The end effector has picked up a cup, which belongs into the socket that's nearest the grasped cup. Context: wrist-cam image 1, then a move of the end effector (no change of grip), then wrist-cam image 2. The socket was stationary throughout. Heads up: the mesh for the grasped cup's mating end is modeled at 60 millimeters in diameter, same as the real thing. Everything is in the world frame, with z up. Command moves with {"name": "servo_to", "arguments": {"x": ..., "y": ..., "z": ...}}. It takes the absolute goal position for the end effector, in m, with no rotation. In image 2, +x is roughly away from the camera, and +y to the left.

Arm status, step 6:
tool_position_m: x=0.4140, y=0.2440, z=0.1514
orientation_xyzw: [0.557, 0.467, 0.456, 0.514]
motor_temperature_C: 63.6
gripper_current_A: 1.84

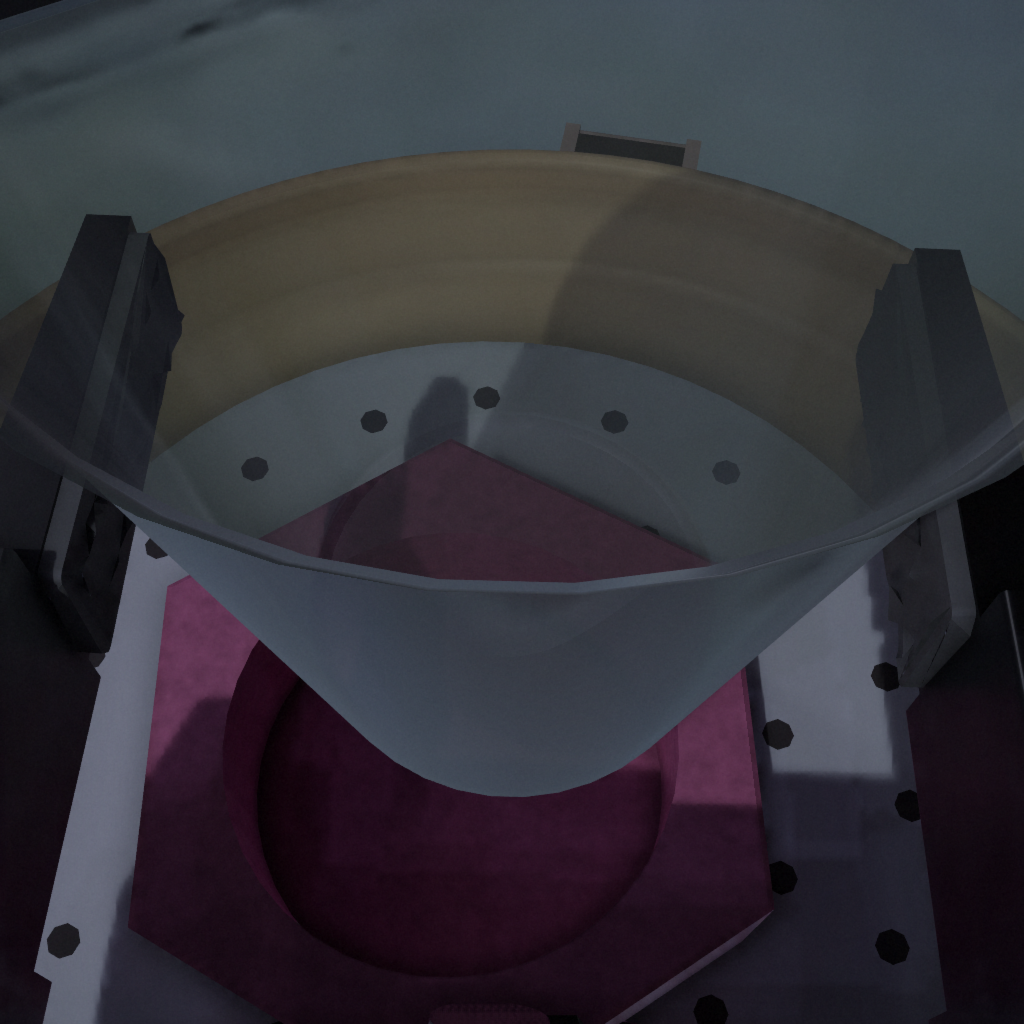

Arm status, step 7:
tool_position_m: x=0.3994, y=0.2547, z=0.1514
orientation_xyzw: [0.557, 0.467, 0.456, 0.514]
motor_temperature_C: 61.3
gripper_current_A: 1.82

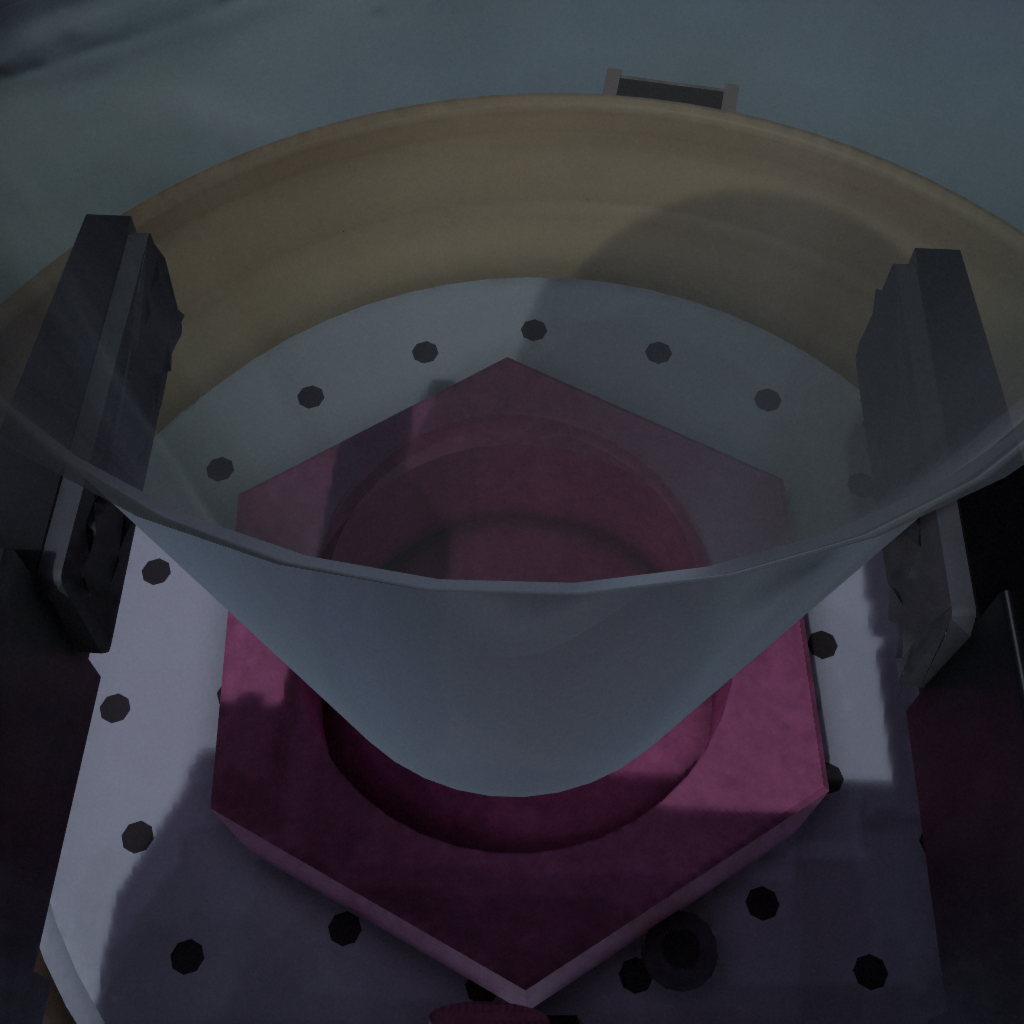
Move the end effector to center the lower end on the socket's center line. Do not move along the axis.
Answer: {"name": "servo_to", "arguments": {"x": 0.3988, "y": 0.2547, "z": 0.1514}}
